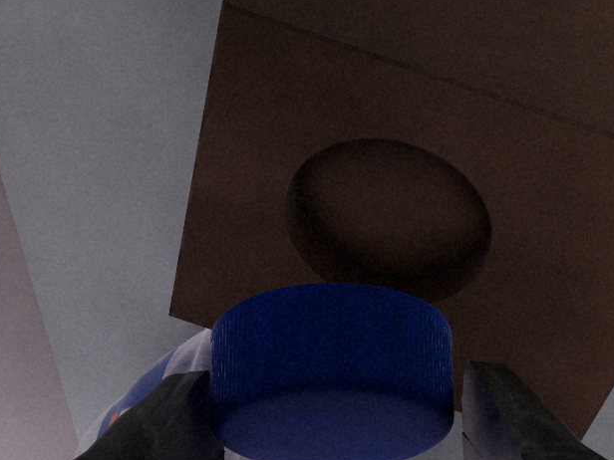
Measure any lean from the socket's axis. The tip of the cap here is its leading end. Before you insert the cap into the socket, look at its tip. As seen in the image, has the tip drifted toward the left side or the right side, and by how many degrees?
The left side, 18 degrees
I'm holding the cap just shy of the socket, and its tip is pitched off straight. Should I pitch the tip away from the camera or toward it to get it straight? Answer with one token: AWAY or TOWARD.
AWAY
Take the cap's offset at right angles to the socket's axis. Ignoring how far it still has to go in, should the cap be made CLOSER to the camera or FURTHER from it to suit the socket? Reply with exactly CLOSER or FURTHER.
FURTHER
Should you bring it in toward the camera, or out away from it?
Out away from it
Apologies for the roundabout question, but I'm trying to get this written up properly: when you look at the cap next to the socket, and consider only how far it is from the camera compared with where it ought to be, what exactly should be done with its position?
Move it farther from the camera
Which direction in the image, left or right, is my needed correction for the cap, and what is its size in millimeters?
Right, 2 mm
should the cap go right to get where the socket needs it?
yes
